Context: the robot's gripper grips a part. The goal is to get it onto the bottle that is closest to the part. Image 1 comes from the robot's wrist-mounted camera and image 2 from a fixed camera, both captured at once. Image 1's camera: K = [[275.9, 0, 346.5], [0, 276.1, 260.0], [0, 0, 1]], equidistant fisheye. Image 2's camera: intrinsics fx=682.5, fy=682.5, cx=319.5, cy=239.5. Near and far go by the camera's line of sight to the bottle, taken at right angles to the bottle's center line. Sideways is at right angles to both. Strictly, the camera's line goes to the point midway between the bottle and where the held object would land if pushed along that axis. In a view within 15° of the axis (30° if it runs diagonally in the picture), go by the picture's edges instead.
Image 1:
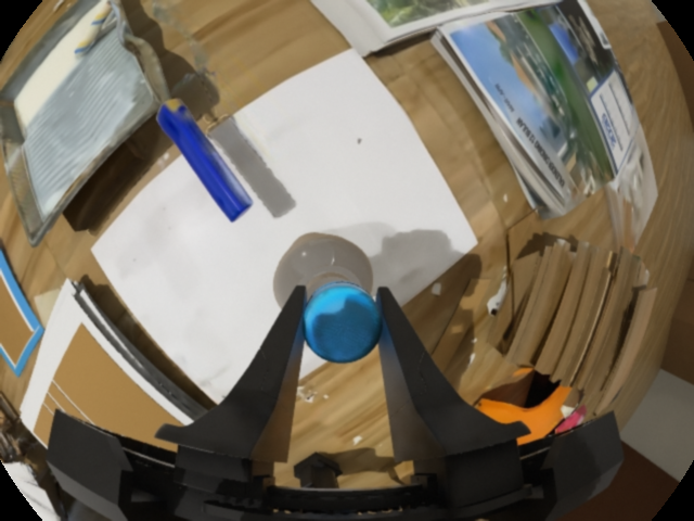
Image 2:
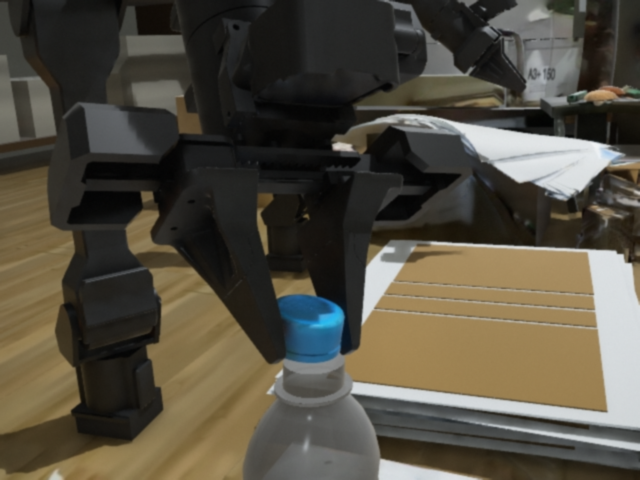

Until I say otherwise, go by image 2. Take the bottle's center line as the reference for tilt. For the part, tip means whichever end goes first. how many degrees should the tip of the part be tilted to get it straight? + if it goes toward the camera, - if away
+3.4°
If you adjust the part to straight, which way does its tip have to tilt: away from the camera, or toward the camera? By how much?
Toward the camera, 3.4 degrees
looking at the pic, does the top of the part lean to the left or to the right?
right
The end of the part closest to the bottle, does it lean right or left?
It leans left.
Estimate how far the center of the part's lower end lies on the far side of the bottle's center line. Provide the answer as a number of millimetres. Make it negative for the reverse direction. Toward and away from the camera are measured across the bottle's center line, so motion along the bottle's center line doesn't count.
2
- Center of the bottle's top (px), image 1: (331, 304)
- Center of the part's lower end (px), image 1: (341, 317)
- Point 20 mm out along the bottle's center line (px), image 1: (339, 321)
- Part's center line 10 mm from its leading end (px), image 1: (342, 323)
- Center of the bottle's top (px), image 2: (314, 359)
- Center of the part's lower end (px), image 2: (302, 343)
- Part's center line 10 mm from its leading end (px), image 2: (305, 322)
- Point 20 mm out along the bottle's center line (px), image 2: (311, 315)
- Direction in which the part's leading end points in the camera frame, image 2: [-0.14, 0.94, 0.32]
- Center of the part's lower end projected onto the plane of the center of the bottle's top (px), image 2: (303, 358)
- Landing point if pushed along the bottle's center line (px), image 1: (338, 312)
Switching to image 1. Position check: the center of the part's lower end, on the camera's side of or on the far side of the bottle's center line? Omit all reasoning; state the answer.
Far side
